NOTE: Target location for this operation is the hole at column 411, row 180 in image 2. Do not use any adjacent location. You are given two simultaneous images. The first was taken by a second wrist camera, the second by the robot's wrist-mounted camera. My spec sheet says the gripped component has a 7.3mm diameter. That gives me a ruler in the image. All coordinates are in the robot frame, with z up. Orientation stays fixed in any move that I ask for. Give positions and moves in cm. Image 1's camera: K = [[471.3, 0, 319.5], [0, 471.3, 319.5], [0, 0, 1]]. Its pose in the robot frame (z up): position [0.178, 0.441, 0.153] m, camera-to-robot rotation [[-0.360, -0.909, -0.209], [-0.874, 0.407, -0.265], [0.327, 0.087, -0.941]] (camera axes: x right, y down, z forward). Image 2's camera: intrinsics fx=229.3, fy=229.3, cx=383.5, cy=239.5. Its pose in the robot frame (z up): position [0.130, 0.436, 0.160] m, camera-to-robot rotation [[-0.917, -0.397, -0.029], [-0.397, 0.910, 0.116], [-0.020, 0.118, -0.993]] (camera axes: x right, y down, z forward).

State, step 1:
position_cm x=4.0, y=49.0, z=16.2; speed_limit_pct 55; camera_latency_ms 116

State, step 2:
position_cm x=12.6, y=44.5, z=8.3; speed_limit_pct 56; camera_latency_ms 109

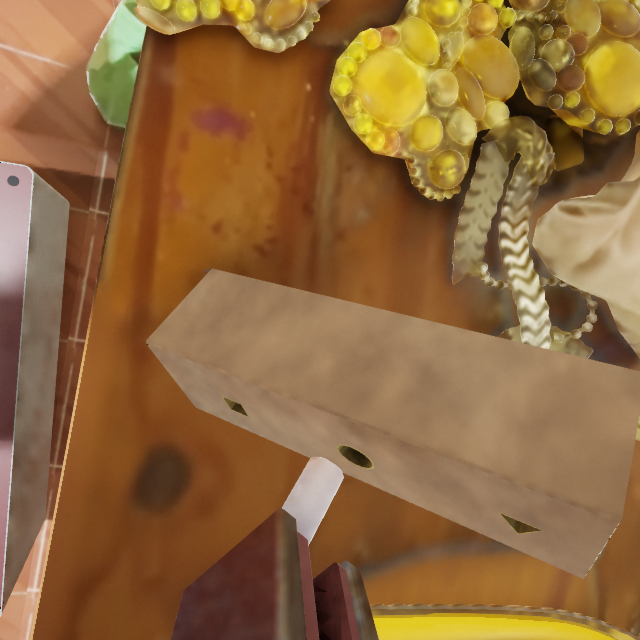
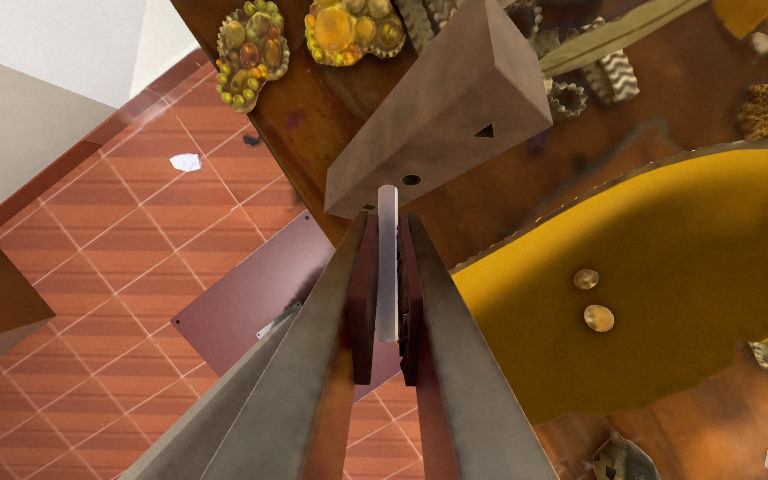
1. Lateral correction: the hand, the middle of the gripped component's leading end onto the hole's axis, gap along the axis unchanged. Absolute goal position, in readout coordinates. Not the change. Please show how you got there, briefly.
Now at x=12.6, y=44.5, z=8.3
Move by x=-1.0, y=-0.1, z=-0.8
x: 12.6 - 1.0 = 11.6
y: 44.5 - 0.1 = 44.4
z: 8.3 - 0.8 = 7.5
Final answer: x=11.6, y=44.4, z=7.5
